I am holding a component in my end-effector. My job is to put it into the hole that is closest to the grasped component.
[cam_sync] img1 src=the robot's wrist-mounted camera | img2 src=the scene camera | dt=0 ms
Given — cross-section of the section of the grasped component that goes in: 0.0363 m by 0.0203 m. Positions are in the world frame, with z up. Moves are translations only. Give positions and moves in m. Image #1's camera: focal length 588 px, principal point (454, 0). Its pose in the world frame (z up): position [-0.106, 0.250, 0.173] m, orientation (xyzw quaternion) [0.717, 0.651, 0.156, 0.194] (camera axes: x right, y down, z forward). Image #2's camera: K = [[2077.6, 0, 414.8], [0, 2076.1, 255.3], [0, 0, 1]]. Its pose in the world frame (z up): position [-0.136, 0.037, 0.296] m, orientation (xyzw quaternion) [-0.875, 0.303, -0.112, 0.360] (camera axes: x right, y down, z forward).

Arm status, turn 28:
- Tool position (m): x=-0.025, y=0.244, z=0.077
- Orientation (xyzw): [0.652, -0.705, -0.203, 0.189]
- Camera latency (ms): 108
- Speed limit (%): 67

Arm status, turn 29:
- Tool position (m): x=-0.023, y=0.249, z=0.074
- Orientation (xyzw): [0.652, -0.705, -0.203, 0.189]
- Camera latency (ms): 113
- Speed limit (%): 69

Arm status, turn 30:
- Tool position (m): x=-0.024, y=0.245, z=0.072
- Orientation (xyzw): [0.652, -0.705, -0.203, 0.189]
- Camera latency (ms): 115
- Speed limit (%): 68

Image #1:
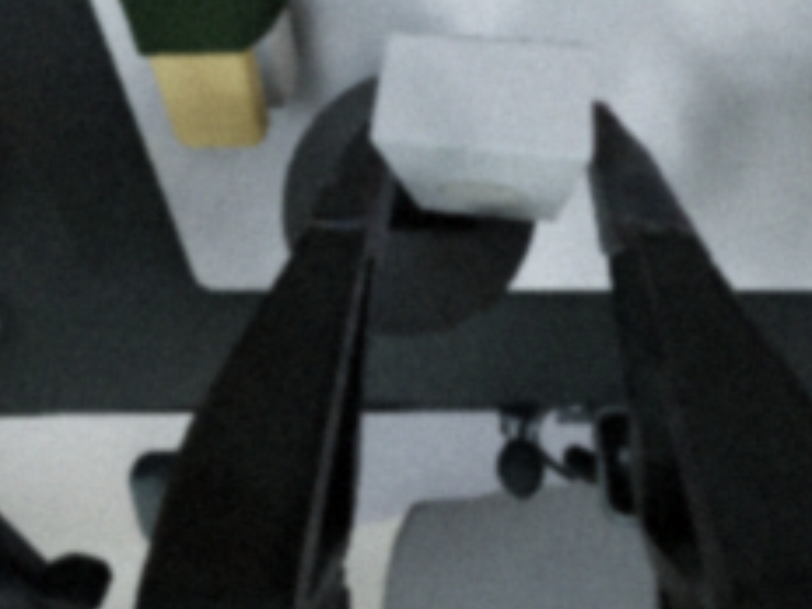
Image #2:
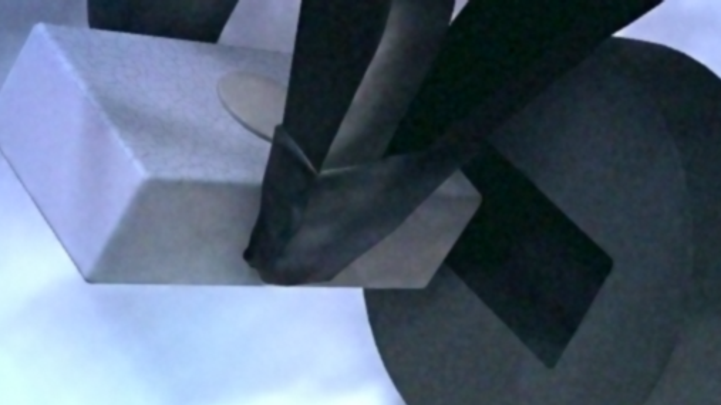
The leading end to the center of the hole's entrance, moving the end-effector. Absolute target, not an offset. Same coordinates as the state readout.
x=-0.018, y=0.222, z=0.069

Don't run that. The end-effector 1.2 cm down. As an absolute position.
x=-0.024, y=0.245, z=0.060
